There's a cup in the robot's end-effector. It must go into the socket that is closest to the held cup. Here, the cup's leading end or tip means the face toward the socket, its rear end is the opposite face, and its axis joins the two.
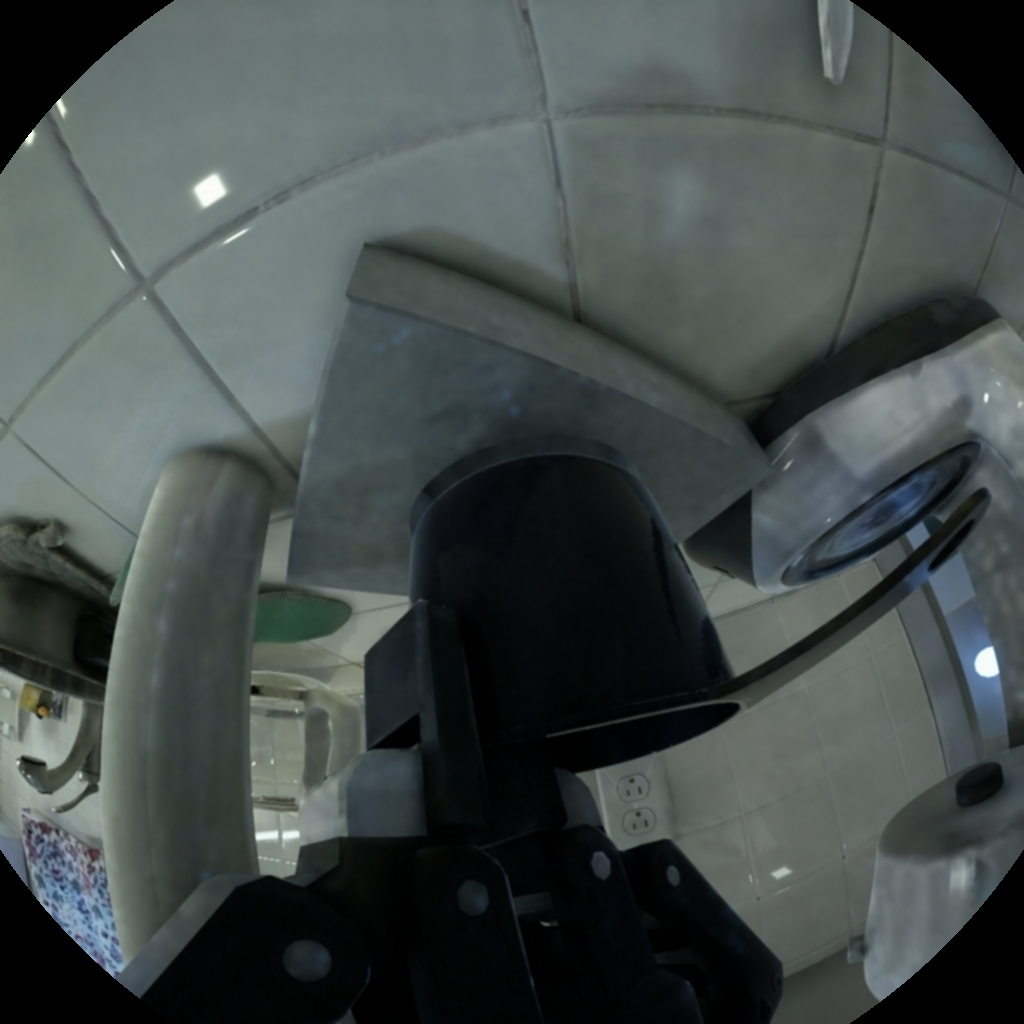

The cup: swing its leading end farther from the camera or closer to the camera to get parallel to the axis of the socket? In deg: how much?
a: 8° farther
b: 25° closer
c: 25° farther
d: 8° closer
d

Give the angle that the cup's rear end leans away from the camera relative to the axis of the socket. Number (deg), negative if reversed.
-8

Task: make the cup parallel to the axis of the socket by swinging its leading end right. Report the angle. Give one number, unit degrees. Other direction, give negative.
-1

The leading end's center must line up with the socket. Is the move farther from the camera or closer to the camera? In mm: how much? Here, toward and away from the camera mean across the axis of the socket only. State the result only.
12.7 mm farther

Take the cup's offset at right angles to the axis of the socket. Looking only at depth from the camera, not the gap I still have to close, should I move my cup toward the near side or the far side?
Toward the far side.

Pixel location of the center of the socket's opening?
(528, 519)

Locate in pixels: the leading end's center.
(536, 541)

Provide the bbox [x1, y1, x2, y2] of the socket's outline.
[409, 435, 641, 573]

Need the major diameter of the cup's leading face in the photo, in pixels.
237

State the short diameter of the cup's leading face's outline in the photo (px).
148

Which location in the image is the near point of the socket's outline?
(510, 440)

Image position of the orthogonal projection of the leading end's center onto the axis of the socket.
(537, 561)

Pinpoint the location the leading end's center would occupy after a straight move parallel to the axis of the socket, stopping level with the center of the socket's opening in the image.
(526, 497)
